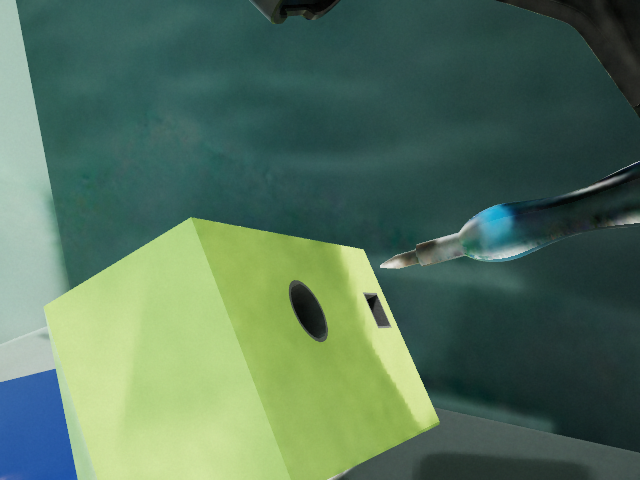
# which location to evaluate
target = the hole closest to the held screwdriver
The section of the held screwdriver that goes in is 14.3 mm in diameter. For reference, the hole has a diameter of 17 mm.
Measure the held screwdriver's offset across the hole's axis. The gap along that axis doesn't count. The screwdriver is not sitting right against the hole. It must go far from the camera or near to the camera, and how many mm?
Far from the camera, by 1 mm.

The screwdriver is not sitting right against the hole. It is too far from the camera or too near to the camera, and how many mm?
Too near to the camera, by 1 mm.

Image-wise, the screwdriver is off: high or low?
High

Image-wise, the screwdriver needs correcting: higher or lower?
Lower

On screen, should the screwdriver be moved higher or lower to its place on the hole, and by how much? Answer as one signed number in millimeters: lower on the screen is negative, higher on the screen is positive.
-2 mm

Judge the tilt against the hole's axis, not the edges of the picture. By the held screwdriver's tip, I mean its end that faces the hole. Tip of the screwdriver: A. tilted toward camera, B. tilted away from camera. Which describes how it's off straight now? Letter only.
B

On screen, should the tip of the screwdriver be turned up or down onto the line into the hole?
down
